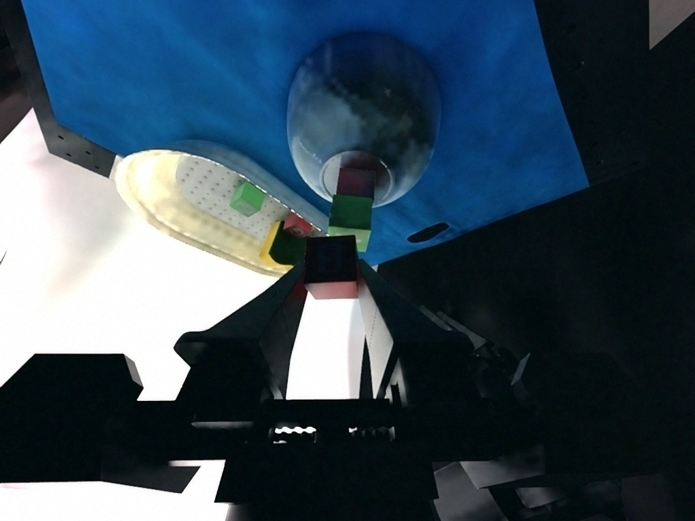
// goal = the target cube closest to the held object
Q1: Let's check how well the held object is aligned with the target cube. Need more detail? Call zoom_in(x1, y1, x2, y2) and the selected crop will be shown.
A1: zoom_in(270, 160, 420, 310)
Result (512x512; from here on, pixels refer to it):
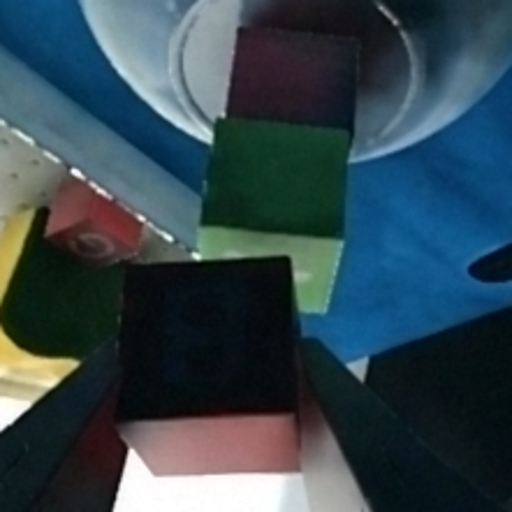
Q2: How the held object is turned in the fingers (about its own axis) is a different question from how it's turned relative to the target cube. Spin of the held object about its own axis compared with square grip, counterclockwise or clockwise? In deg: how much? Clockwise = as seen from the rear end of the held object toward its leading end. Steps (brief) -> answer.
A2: Across its leading end, its midline runs from [143, 305] to [297, 296]
Square in the fingers, that would run from [141, 299] to [297, 302]
So it's rolled about 8° counterclockwise
Final answer: 8 degrees counterclockwise
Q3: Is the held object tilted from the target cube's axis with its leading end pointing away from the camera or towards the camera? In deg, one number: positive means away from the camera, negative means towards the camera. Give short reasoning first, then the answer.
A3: Leading end at [219, 301]
20 mm back along its center line: [216, 398]
If it were straight, that would be at [206, 398]
The difference has a component of 0.5 px towards the camera
At about 2.21 px/mm, that's 0.5 / 2.21 = 0.2 mm
Its rear end leans asin(0.2 / 20) = 1° that way, so its leading end points away from the camera
Final answer: 1
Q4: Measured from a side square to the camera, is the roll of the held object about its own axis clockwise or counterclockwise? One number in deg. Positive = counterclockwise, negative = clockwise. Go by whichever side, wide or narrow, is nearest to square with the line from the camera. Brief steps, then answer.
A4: Across its leading end, its midline runs from [143, 305] to [297, 296]
Square to the camera, that would run from [141, 298] to [297, 303]
So it's rolled about 10° counterclockwise
Final answer: 10
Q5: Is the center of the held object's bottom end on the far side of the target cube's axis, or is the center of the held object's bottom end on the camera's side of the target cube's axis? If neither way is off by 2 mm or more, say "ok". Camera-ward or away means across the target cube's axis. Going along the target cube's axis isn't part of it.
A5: camera's side
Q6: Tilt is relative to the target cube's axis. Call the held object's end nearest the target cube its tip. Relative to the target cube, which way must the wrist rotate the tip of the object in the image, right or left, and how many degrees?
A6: Right, 5 degrees
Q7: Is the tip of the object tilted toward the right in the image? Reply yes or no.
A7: no
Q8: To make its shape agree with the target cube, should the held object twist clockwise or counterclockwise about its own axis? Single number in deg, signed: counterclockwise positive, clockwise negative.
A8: -9
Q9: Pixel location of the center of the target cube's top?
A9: [266, 273]
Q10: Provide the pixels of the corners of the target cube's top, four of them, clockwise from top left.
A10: [196, 225], [344, 241], [326, 314], [199, 301]
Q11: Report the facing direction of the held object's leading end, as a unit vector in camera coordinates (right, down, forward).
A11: [0.00, -0.89, 0.46]
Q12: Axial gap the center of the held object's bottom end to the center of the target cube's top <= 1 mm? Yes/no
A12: no
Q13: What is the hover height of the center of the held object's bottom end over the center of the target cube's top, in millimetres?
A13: 16.1
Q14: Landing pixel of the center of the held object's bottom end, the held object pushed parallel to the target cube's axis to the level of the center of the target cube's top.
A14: [229, 231]
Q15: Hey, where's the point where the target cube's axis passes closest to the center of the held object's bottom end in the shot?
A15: [259, 340]
